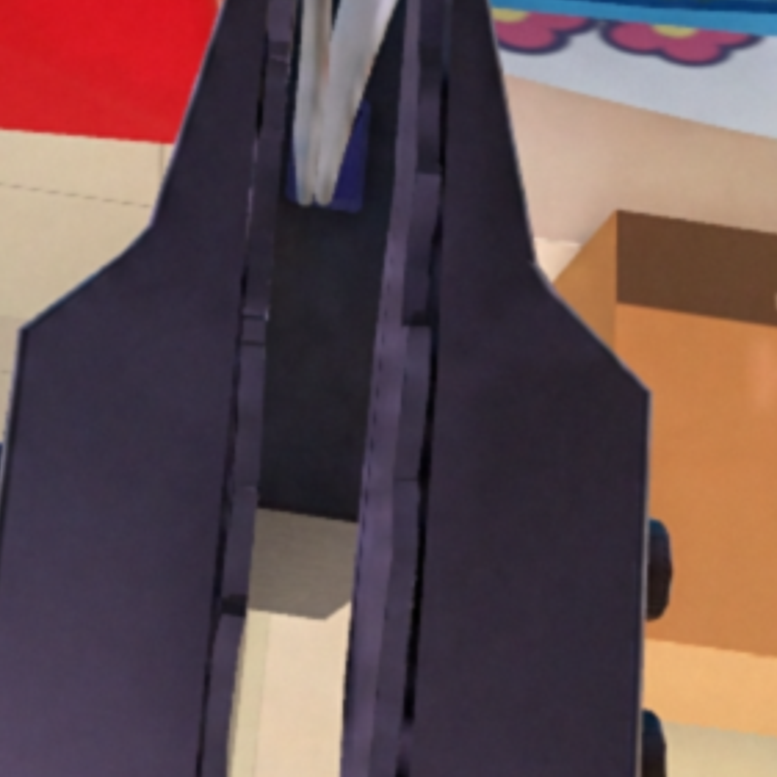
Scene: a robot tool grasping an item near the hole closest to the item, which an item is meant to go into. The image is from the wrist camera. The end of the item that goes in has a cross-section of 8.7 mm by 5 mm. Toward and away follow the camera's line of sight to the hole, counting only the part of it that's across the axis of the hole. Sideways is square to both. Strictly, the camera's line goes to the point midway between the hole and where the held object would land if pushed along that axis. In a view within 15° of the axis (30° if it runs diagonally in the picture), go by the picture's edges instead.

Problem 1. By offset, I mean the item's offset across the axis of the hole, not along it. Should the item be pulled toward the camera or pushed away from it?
pushed
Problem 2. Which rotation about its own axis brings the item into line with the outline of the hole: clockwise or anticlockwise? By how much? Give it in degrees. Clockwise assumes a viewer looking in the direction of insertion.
Clockwise, 9°
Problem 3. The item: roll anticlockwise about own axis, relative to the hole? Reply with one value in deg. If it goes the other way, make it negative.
9
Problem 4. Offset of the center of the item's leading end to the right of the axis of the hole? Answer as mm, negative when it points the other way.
-0.7
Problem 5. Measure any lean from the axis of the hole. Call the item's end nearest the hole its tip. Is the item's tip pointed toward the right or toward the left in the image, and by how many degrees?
Toward the right, 6°
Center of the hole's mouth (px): [328, 149]
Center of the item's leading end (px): [311, 166]
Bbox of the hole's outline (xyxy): [292, 98, 363, 201]
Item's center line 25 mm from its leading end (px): [338, 20]
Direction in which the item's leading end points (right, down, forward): [-0.04, 0.49, 0.87]
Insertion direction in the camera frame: [-0.14, 0.45, 0.88]
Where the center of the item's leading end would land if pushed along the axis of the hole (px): [304, 181]
